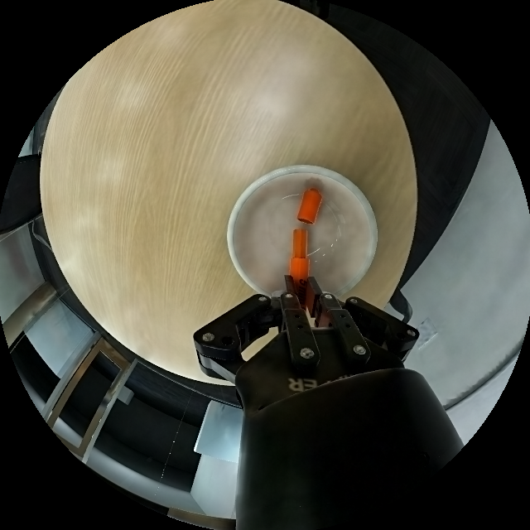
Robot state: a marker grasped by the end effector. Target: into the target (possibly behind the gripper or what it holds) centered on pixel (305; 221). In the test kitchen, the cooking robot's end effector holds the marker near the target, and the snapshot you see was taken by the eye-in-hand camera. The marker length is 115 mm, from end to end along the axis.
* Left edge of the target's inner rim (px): [297, 218]
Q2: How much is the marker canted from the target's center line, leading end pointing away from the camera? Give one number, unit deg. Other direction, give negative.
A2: 7
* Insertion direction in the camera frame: [0.30, -0.95, -0.08]
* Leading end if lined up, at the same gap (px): [302, 230]
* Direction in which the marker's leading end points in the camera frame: [0.06, -1.00, 0.06]
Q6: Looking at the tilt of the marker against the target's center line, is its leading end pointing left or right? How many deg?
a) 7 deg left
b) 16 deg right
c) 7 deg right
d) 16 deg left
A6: d
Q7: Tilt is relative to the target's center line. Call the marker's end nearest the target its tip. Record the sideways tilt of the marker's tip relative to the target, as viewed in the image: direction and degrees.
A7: Left, 16°
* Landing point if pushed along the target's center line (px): [303, 221]
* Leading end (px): [300, 230]
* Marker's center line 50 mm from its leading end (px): [298, 283]
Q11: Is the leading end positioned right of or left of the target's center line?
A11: Left
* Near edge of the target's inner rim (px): [305, 219]
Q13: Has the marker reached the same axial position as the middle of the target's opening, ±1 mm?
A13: No
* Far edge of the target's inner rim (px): [304, 222]
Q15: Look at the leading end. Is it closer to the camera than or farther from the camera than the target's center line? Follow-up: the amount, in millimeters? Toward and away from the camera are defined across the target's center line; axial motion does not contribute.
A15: Unclear from this view: somewhere between 2 mm closer and 17 mm farther. I'd look again from closer, or from another side.
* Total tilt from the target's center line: 17 deg
